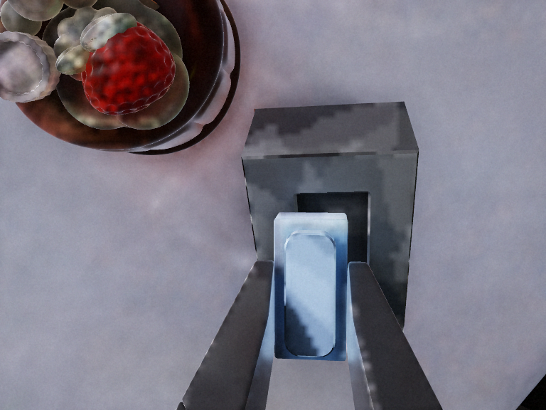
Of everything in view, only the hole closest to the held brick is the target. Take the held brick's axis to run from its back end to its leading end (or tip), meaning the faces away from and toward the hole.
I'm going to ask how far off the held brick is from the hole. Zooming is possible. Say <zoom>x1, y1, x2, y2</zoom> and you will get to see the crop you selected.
<zoom>180, 110, 430, 360</zoom>
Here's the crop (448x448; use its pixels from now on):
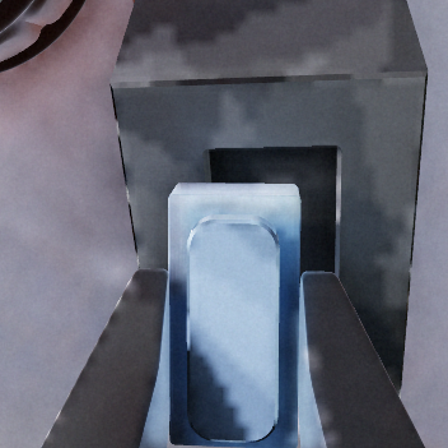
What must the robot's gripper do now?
Swing the held brick's back end 28.6° to the far side, pivoting on its leading end. Turn it 2.2° counterclockwise, as seen from its back end. Move the held brick 5.1 mm right. Then slide it straight in.
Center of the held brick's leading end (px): (235, 301)
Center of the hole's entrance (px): (274, 245)
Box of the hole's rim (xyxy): [202, 145, 341, 330]
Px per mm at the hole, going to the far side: 5.4
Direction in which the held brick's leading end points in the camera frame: [0.11, -0.11, 0.99]
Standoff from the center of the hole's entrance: 12.0 mm
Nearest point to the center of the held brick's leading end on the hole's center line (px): (274, 304)
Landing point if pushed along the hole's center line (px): (238, 243)
